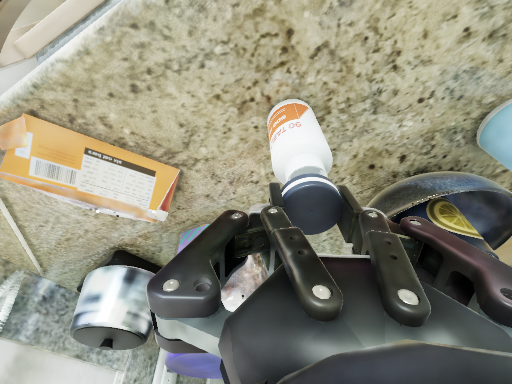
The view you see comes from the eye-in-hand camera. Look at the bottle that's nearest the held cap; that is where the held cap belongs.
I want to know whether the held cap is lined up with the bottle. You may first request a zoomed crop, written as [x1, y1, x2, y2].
[250, 110, 400, 260]
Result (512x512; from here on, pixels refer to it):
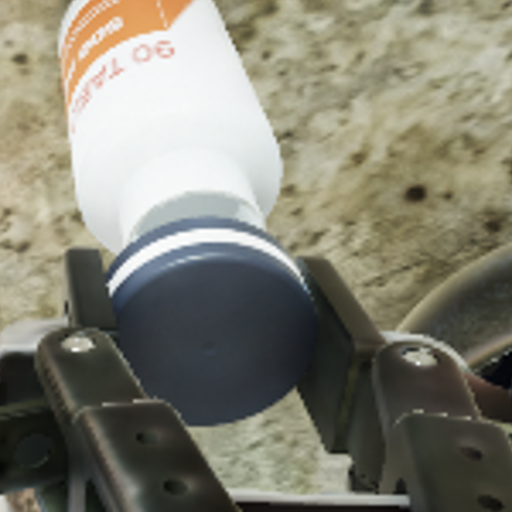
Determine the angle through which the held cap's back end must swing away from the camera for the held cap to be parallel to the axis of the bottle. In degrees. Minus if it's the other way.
10
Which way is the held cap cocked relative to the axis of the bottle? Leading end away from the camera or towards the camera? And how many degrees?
10° away
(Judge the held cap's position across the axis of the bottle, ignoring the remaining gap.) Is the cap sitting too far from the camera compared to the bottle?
No
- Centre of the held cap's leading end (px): (197, 304)
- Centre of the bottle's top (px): (195, 245)
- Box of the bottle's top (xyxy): [126, 189, 264, 296]
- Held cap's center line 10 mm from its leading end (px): (205, 334)
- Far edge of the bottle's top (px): (207, 293)
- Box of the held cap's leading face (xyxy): [96, 214, 301, 382]
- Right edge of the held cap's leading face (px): (300, 278)
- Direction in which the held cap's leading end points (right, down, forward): [0.03, -0.54, 0.84]
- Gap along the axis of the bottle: 28.5 mm
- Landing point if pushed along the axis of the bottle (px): (174, 215)
